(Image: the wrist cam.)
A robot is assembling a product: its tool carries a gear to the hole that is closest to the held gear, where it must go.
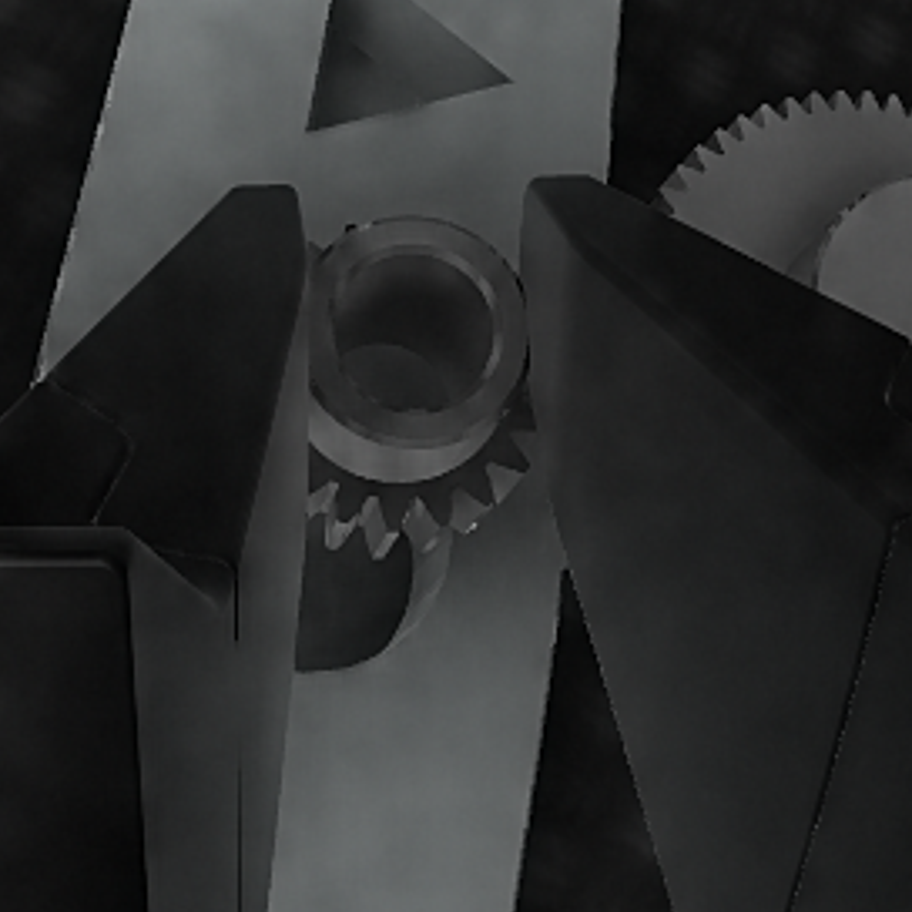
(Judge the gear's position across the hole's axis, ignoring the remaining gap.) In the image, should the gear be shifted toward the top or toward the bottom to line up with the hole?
Toward the bottom
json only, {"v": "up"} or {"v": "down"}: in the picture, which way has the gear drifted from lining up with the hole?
{"v": "up"}
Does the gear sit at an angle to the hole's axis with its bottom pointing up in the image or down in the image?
up
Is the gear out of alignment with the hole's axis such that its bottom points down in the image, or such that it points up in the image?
up
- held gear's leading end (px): (381, 409)
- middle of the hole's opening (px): (304, 523)
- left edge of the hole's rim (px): (153, 519)
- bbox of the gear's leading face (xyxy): [230, 267, 530, 558]
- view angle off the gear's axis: 16 degrees
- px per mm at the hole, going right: 12.5
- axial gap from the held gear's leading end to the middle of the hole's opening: 10 mm
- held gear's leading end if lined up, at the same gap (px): (331, 488)
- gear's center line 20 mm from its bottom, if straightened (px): (452, 310)
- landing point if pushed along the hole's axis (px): (352, 450)
